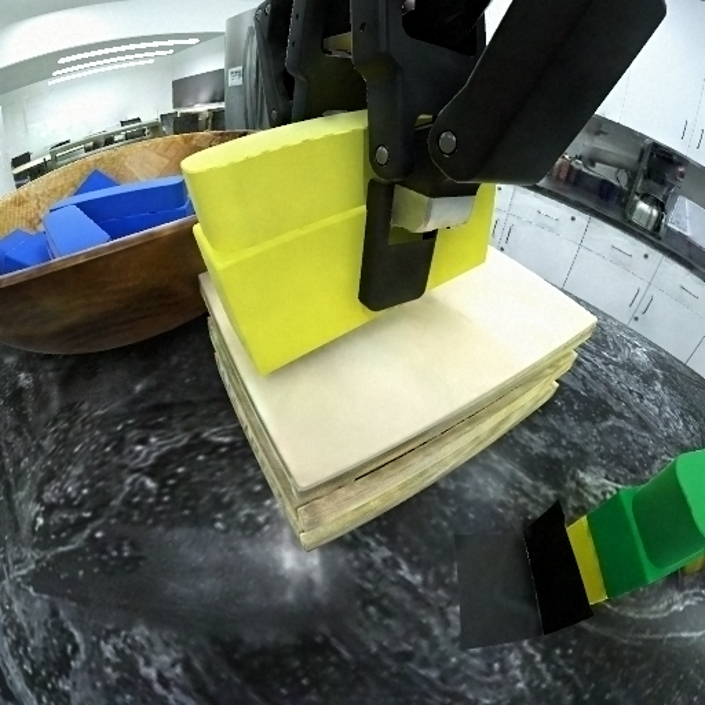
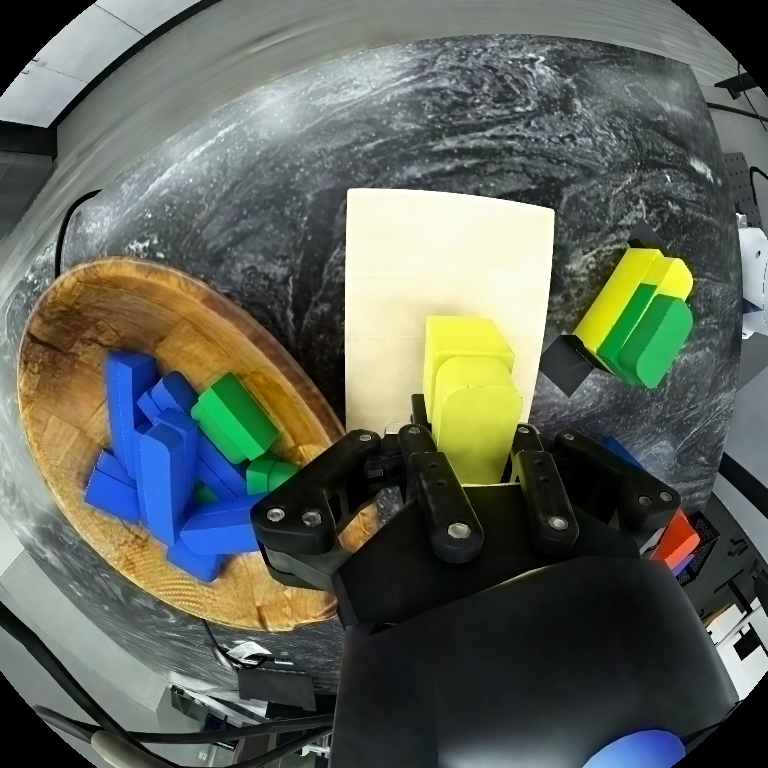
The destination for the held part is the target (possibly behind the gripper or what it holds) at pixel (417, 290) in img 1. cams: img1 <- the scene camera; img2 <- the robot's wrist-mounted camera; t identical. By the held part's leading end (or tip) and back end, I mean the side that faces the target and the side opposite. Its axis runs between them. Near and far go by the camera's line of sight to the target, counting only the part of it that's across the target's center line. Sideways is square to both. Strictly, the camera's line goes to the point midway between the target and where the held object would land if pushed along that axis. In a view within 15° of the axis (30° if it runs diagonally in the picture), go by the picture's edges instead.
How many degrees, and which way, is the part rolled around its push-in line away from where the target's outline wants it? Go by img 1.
1.7° counterclockwise.
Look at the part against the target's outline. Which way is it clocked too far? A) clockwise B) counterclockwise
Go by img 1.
B
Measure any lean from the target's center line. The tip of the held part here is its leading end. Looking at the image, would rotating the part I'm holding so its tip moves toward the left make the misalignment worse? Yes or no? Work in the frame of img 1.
No
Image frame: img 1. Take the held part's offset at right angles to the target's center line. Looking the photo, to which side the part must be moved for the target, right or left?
Right
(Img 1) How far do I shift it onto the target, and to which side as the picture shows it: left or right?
20 mm to the right
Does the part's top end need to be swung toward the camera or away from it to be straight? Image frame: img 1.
The top end needs to be swung away from the camera.
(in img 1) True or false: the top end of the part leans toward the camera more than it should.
True
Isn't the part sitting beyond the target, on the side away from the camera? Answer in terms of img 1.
No
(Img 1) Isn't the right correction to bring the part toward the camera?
No
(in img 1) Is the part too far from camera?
No
